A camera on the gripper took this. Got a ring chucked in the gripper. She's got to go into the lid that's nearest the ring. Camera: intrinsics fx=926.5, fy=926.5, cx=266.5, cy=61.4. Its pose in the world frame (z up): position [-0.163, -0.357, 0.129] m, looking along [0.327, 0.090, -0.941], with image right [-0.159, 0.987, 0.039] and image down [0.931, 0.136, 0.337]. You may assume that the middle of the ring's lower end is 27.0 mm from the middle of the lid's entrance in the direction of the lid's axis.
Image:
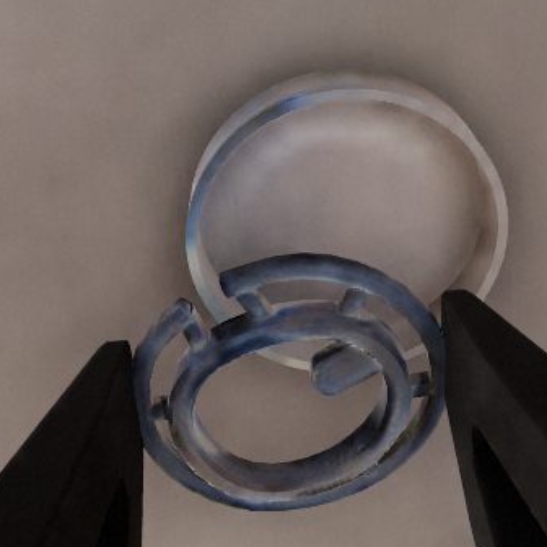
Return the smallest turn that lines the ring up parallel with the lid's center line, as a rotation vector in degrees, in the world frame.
[2, -6, 0]

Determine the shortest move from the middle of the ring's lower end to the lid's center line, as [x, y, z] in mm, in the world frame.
[-5.2, 10.2, 0.0]

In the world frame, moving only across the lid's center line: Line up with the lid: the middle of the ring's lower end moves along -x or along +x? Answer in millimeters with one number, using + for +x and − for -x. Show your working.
Move right ≈ 11.3 mm, along [-0.31, 0.95, 0.00]
Move farther from the camera ≈ -1.9 mm, along [0.95, 0.31, 0.00]
x: 11.3 × -0.31 + -1.9 × 0.95 = -5.3 mm
=> -5.3

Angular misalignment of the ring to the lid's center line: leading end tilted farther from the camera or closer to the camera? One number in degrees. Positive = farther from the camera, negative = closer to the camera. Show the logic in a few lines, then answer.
Leading end at (284, 382)
10 mm back along its center line: (290, 450)
If it were straight, that would be at (289, 442)
The difference has a component of 8.2 px farther from the camera
At about 7.24 px/mm, that's 8.2 / 7.24 = 1.1 mm
Its rear end leans asin(1.1 / 10) = 6° that way, so its leading end points closer to the camera
=> -6

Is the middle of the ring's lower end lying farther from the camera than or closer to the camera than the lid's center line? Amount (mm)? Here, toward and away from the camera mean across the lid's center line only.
farther, 1.9 mm

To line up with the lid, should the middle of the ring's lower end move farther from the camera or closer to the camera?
closer

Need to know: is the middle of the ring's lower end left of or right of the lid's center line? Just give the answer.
left

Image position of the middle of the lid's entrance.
(347, 239)

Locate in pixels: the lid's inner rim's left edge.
(197, 262)

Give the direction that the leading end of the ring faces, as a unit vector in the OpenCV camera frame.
[-0.05, -0.44, 0.90]

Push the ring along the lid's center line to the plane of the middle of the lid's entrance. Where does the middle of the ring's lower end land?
(273, 261)
